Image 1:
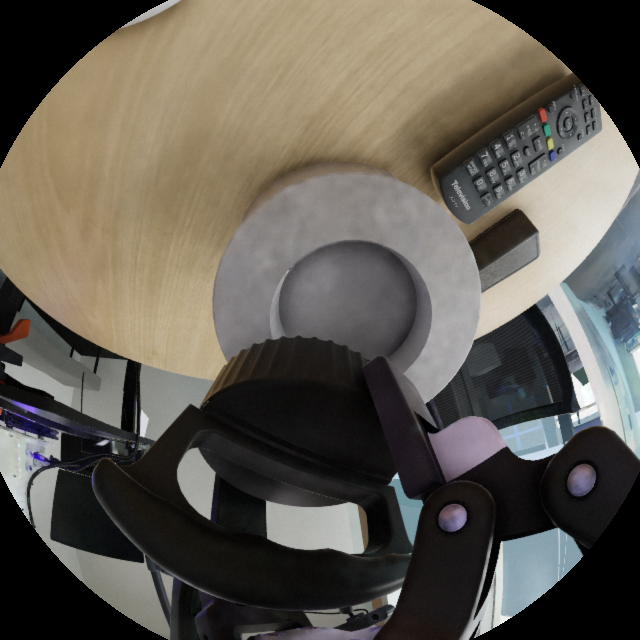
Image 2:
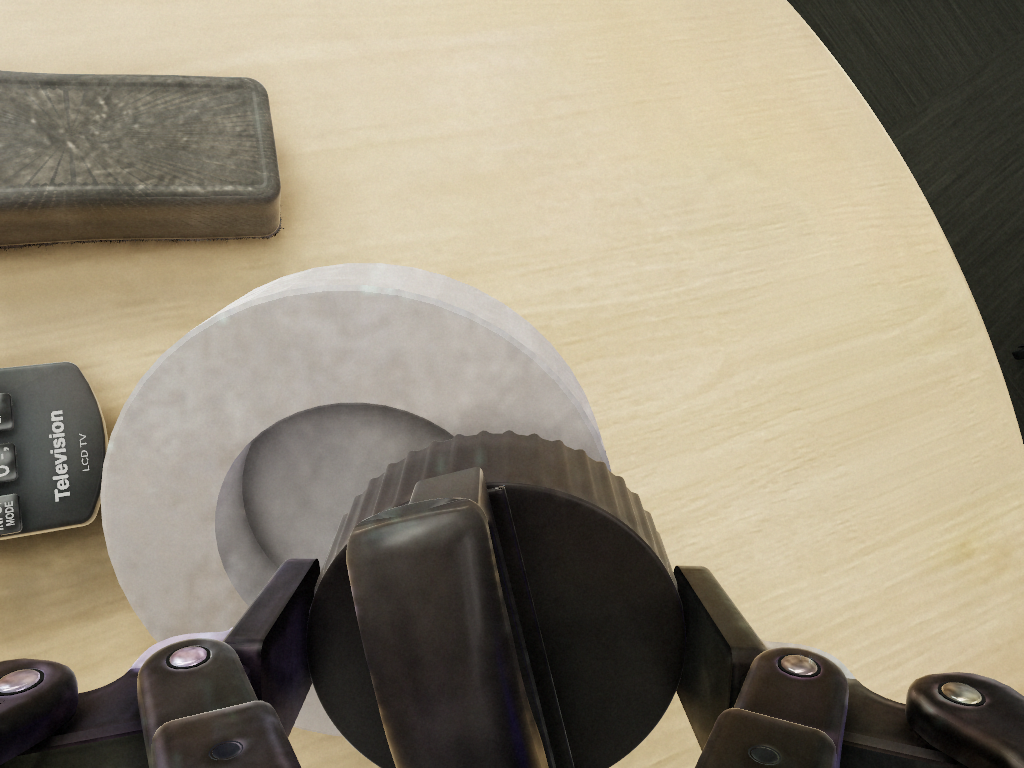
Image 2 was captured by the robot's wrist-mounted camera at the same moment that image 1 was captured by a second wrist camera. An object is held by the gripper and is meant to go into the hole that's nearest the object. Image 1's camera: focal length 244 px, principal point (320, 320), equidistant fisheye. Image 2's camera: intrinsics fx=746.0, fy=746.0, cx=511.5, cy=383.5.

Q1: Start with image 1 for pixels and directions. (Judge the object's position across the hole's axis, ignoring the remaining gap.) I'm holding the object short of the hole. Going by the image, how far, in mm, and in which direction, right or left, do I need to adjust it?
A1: 20.4 mm, right
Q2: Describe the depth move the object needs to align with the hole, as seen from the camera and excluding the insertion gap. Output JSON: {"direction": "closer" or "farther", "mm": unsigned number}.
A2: {"direction": "closer", "mm": 25.7}
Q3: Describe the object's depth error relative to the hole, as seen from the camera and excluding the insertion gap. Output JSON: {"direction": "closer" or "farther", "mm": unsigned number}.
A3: {"direction": "farther", "mm": 25.7}
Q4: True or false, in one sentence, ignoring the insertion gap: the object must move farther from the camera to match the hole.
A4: False, it must not move farther from the camera.
